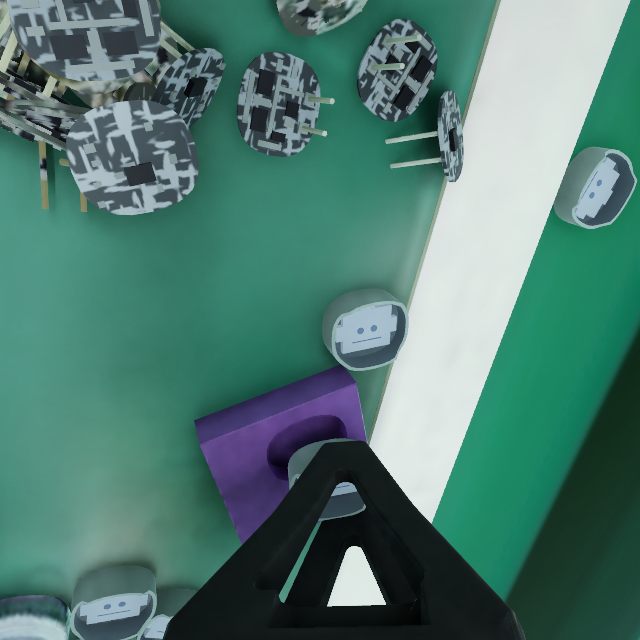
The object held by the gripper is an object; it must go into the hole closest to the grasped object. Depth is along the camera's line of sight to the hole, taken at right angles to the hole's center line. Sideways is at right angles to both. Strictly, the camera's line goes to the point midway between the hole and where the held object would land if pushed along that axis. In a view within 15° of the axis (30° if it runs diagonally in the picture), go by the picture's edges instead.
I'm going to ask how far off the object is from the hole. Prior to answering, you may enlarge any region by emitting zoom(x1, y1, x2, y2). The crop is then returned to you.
zoom(220, 350, 410, 540)
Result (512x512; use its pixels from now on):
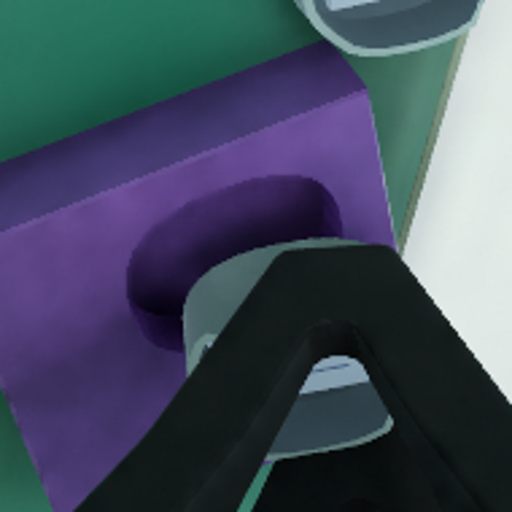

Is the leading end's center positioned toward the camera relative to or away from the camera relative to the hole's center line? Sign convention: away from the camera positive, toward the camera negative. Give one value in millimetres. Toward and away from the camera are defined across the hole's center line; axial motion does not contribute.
6

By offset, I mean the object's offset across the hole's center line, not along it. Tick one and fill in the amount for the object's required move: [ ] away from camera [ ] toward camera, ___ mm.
Toward camera, 6 mm

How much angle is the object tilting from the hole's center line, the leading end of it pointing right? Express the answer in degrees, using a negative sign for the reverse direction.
14

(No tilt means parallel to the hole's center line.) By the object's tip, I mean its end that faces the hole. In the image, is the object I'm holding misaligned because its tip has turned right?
Yes
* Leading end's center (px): (294, 312)
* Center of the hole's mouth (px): (238, 265)
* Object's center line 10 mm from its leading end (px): (306, 372)
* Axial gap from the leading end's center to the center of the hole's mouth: 6 mm
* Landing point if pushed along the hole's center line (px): (278, 282)
